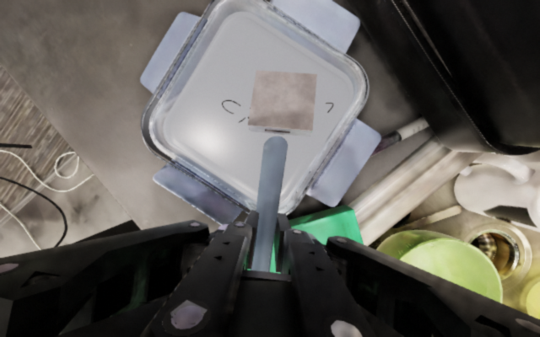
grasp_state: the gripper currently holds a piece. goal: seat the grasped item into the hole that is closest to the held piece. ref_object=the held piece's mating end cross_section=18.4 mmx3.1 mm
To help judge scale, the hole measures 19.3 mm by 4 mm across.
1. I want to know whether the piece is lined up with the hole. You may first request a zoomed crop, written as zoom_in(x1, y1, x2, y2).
zoom_in(210, 110, 330, 230)
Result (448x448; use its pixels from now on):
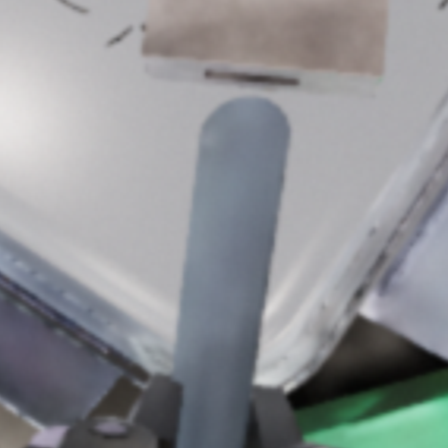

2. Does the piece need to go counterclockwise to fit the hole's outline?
No

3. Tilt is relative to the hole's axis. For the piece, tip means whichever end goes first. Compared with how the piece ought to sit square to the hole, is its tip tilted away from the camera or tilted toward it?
Away from the camera

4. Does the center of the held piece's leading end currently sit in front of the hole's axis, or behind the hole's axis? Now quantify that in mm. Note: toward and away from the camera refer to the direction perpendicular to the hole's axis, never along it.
behind, 0.4 mm

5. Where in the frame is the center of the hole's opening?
(251, 78)

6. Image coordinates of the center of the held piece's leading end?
(249, 98)

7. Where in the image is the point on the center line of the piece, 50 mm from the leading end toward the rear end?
(221, 345)

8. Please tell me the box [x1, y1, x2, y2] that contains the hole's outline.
[203, 70, 299, 86]

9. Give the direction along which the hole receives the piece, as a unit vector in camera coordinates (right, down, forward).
[0.12, -0.97, 0.21]

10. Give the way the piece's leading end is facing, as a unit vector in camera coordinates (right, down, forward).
[0.11, -0.95, 0.29]

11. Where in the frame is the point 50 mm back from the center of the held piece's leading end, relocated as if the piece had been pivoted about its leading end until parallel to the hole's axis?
(219, 346)

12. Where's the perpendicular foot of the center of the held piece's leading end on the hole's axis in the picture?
(249, 97)

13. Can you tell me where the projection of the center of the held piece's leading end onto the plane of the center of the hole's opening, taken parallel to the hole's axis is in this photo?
(251, 79)
